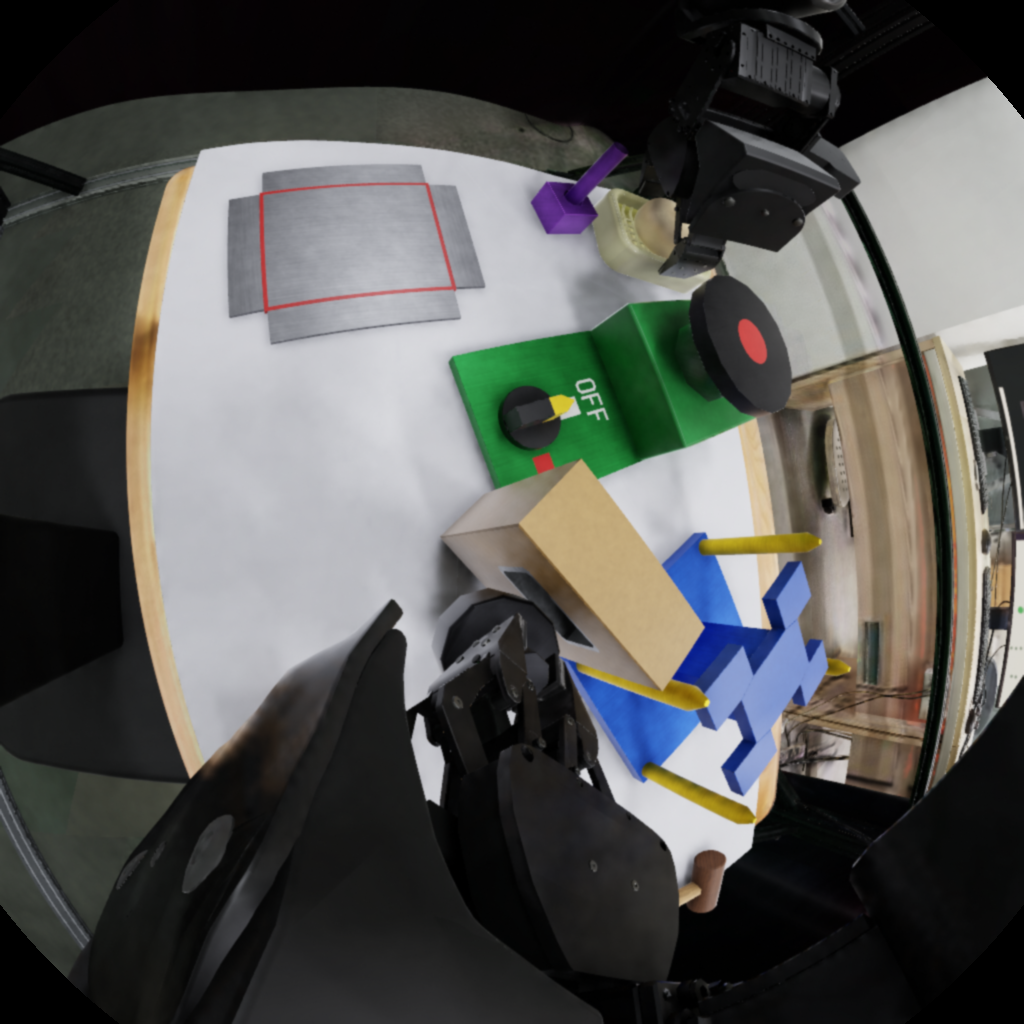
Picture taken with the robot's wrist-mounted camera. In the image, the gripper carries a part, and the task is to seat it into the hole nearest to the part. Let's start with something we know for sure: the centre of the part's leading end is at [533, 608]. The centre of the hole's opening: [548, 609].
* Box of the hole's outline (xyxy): [501, 571, 595, 648]
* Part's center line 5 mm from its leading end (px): [527, 615]
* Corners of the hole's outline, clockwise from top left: [501, 571], [527, 572], [595, 648], [564, 639]
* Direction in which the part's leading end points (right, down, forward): [0.68, -0.68, 0.27]
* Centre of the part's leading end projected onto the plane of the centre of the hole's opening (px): [539, 602]
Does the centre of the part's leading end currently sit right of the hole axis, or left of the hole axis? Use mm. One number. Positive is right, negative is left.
-6.1
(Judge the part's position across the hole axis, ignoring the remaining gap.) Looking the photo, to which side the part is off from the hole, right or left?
Left
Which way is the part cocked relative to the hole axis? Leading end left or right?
Right
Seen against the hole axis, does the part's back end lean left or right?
Left
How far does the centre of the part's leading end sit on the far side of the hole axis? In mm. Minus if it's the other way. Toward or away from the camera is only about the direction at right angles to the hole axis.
-0.3
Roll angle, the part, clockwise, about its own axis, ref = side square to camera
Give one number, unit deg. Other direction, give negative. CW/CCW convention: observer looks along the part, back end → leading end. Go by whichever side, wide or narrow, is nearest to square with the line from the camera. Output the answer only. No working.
22.3
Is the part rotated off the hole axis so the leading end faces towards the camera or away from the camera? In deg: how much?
Towards, 5.9 degrees
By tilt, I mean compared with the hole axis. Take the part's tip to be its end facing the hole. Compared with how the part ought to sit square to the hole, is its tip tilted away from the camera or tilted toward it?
Toward it
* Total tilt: 6.1 degrees
